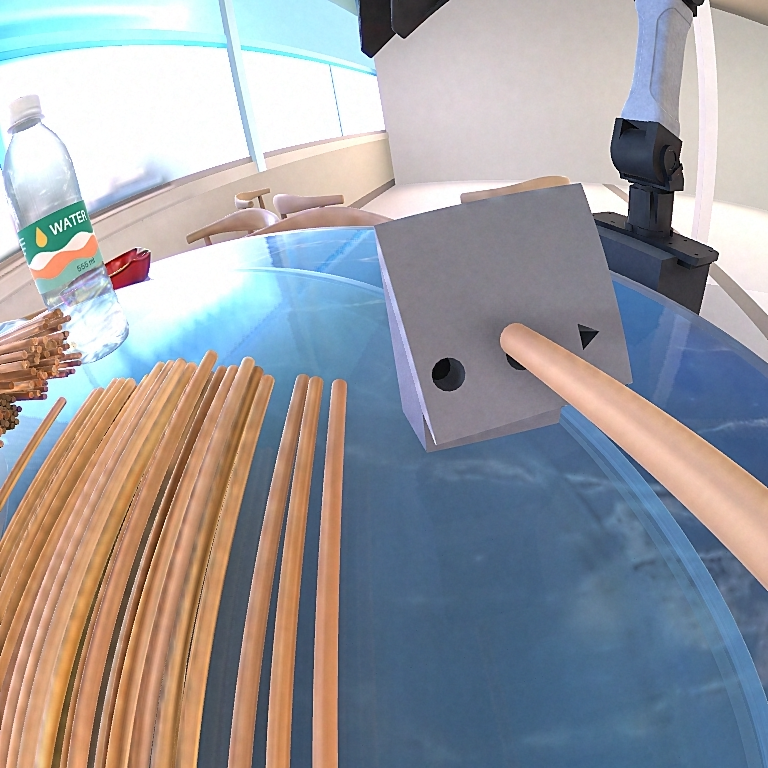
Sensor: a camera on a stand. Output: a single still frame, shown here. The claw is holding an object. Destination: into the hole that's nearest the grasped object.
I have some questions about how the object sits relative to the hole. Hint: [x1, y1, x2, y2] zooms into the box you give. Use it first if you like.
[430, 250, 600, 420]
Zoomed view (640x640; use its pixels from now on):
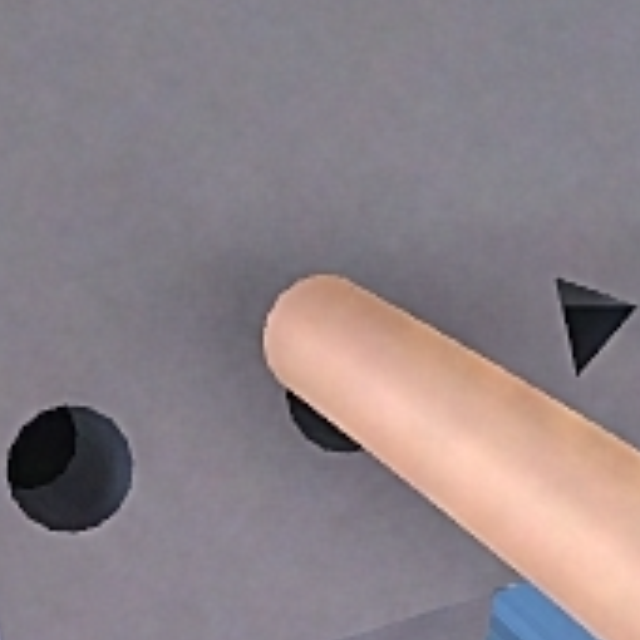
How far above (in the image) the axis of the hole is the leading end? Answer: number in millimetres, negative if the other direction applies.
+3.3
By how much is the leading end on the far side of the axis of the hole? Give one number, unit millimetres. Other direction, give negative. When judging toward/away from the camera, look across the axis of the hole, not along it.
-5.1
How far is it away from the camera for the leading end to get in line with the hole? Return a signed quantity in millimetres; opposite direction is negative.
+5.1
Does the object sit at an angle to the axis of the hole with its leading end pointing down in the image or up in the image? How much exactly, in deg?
up, 13°
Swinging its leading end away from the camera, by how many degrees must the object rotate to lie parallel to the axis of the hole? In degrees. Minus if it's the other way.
+7
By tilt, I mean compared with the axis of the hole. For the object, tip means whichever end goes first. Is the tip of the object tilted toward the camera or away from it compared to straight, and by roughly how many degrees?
Toward the camera, 7°
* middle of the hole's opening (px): (345, 390)
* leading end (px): (317, 333)
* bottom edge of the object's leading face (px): (305, 392)
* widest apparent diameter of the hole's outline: 126 px
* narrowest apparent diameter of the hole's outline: 115 px
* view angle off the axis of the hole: 19°
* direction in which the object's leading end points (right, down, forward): [-0.09, -0.36, 0.93]
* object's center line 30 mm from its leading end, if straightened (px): (548, 345)
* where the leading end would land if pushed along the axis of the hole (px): (275, 331)
